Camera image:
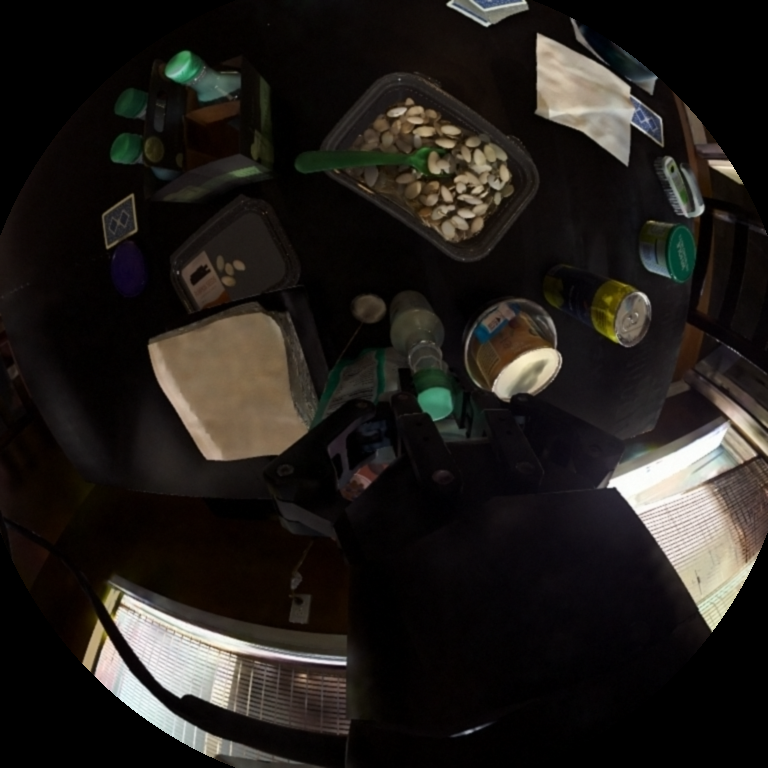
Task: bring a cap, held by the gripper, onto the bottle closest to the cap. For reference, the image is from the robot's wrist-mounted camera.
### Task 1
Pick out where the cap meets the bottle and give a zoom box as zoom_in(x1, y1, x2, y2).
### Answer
zoom_in(380, 310, 480, 410)
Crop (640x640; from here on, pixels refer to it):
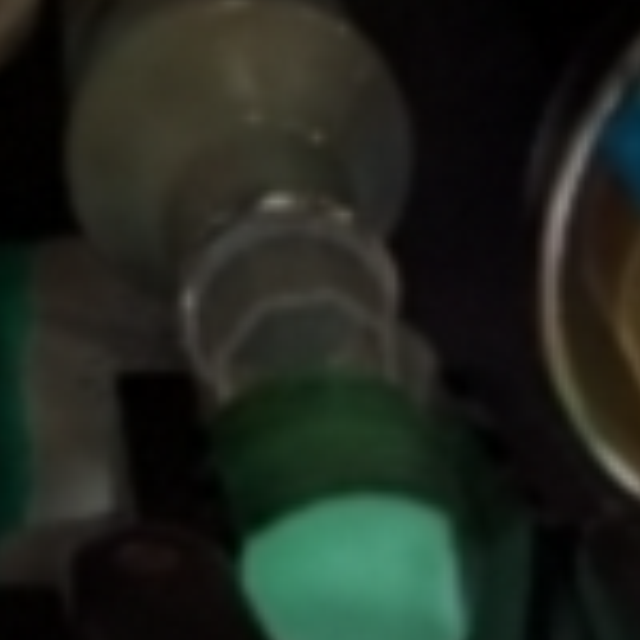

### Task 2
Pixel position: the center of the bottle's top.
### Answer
(307, 376)

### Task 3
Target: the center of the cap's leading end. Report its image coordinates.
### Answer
(312, 479)

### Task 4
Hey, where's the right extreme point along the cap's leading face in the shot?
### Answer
(440, 442)

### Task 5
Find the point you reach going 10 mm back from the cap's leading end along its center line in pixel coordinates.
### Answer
(330, 543)

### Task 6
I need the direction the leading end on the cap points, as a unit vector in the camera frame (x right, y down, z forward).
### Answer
[-0.03, -0.56, 0.83]

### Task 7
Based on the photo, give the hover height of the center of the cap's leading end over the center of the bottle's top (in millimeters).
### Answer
25.5

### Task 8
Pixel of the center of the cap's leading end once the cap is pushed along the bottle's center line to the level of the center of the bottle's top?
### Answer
(279, 359)

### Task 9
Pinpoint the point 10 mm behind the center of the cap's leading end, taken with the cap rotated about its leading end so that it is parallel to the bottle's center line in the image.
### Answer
(328, 536)

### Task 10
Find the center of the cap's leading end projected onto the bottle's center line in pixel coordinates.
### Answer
(343, 498)

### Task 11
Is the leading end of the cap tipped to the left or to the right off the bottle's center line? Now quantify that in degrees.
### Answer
0°

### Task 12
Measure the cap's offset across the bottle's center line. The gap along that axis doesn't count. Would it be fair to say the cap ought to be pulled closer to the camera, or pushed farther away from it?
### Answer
pushed

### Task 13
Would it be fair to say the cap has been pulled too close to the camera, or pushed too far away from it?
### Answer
pulled

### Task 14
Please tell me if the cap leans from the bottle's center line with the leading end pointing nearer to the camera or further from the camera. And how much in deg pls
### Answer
5° nearer

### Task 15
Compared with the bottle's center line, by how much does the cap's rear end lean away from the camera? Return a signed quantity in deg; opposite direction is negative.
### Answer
5
